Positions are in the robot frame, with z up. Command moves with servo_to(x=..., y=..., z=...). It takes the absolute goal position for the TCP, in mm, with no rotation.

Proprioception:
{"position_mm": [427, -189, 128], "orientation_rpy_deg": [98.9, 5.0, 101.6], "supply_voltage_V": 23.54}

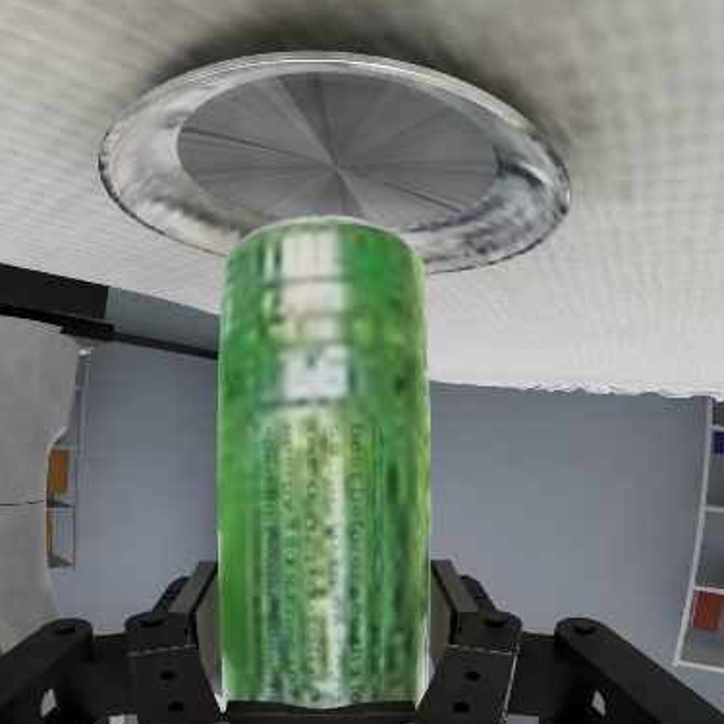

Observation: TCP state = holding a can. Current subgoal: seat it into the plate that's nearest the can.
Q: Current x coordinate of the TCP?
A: 427
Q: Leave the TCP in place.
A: servo_to(x=427, y=-189, z=128)
